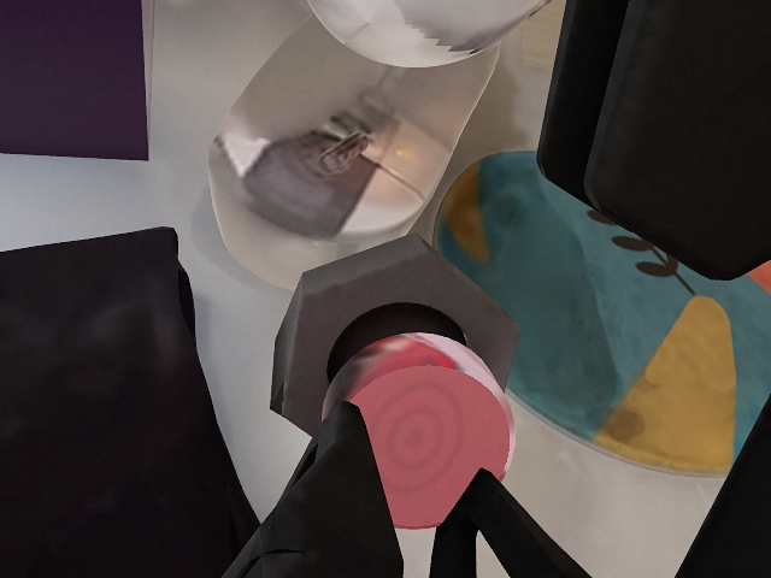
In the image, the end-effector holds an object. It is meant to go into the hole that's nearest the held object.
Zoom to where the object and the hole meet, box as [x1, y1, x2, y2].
[240, 90, 620, 470]
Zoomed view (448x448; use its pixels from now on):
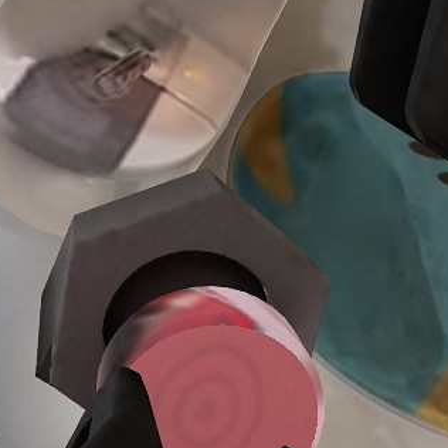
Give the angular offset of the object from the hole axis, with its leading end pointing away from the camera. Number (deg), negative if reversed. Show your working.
If it were straight, the object would be seen about 28° from end-on
It's seen about 28° from end-on
Its rear end leans 28 - 28 = 0°
Answer: 0
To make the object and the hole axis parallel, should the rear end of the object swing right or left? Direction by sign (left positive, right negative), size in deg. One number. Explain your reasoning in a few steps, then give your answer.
Leading end at (202, 382)
10 mm back along its center line: (208, 404)
If it were straight, that would be at (208, 403)
The difference has a component of 0.0 px left
At about 4.71 px/mm, that's 0.0 / 4.71 = 0.0 mm
Its rear end leans asin(0.0 / 10) = 0° that way
Answer: 0
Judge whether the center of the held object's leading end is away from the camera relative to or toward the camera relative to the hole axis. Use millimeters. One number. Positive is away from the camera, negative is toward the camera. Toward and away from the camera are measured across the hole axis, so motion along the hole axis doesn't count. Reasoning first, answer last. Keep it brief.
Leading end at (202, 382), hole at (190, 334)
Gap along the axis ≈ 40.3 mm
Pushed straight in, it lands at (181, 313)
Its miss has a component of 21.9 px toward the camera
Scale that way ≈ 3.39 px/mm
Offset = 21.9 / 3.39 = 6.5 mm
Answer: -6.5
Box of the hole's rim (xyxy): [102, 250, 276, 412]
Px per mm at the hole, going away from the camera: 3.4
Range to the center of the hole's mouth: 22.7 cm
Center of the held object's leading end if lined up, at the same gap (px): (212, 405)
